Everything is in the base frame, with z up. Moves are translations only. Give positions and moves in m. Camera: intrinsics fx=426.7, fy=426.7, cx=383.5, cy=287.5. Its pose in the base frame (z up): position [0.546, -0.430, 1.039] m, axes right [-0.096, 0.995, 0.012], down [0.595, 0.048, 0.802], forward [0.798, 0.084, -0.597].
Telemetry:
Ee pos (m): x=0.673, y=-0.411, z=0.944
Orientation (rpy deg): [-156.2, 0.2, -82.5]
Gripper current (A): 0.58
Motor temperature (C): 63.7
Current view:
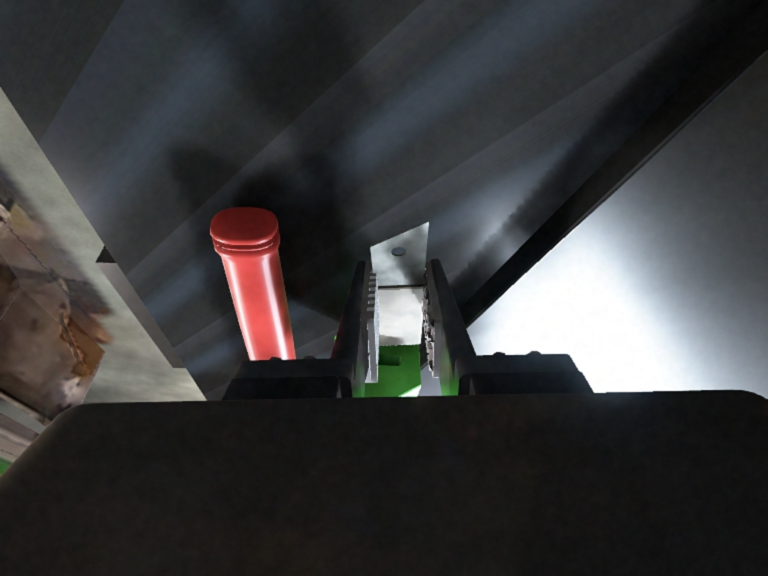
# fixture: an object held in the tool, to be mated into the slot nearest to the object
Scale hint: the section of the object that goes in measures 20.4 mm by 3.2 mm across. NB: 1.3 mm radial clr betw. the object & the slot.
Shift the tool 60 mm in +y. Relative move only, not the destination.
x=0.000, y=0.060, z=0.000
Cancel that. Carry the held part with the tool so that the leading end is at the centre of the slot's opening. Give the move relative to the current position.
x=0.008, y=-0.009, z=0.004
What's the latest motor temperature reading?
63.7 C
